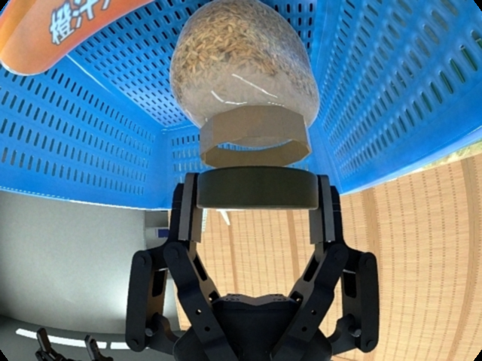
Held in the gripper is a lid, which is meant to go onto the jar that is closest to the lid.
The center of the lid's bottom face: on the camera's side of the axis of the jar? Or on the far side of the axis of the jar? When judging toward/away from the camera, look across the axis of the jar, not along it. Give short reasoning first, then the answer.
Leading end at (257, 178), jar at (256, 157)
Gap along the axis ≈ 9.1 mm
Pushed straight on, it lands at (256, 162)
Its miss has a component of 4.4 px away from the camera
Scale that way ≈ 0.52 px/mm
Offset = 4.4 / 0.52 = 8.5 mm
Answer: Far side
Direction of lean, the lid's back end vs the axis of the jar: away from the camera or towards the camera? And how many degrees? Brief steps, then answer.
If it were straight, the lid would be seen about 79° from end-on
It's seen about 81° from end-on
Its back end leans 81 - 79 = 2° away from the camera, so its leading end points towards the camera
Answer: Away, 2 degrees
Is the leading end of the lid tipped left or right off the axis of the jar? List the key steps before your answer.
Leading end at (257, 178)
10 mm back along its center line: (257, 195)
If it were straight, that would be at (259, 195)
The difference has a component of 1.5 px left
At about 1.82 px/mm, that's 1.5 / 1.82 = 0.8 mm
Its back end leans asin(0.8 / 10) = 5° that way, so its leading end points right
Answer: Right
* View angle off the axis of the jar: 73 degrees
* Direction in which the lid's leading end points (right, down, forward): [0.02, -0.99, 0.15]
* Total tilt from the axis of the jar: 5 degrees
